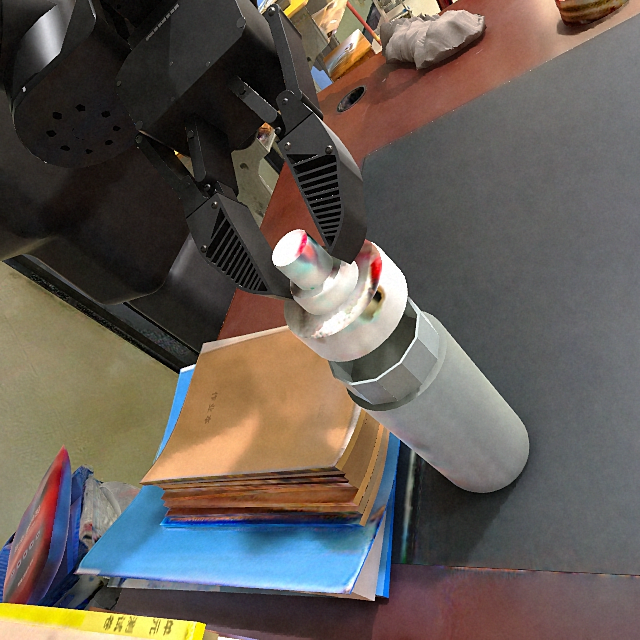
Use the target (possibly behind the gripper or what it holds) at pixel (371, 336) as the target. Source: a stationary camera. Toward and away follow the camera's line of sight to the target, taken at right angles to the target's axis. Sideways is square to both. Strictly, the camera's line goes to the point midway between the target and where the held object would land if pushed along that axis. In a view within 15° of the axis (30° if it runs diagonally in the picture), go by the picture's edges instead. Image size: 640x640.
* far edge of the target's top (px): [348, 313]
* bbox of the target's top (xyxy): [328, 293, 419, 385]
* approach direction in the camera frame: [0.60, 0.56, 0.57]
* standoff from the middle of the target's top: 6.8 mm
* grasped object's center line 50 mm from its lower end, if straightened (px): [293, 247]

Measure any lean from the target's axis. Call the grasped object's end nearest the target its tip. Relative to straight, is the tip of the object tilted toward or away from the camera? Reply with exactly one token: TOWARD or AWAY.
AWAY

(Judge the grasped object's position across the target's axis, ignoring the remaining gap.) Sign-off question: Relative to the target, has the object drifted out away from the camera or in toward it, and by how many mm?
Out away from the camera, 17.8 mm

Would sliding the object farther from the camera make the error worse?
Yes
